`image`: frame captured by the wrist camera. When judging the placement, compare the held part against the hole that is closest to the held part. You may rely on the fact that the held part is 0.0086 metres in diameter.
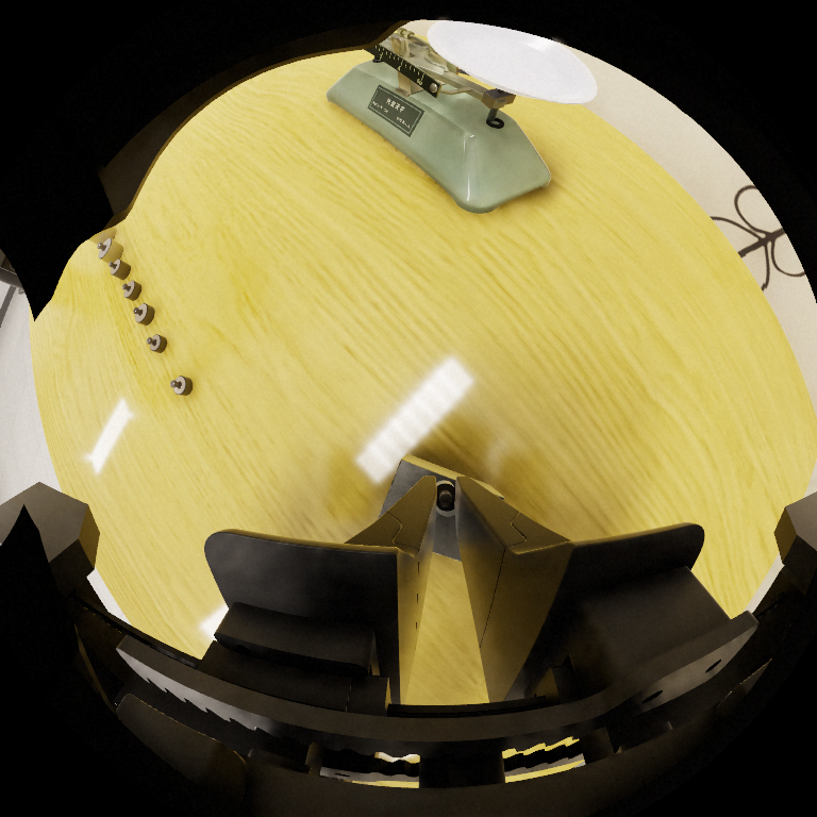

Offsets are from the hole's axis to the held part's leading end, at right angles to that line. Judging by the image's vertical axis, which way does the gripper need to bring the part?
Down
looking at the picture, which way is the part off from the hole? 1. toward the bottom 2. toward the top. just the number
2
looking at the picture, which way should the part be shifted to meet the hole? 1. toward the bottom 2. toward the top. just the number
1
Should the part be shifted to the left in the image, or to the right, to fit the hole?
It should be shifted to the right.
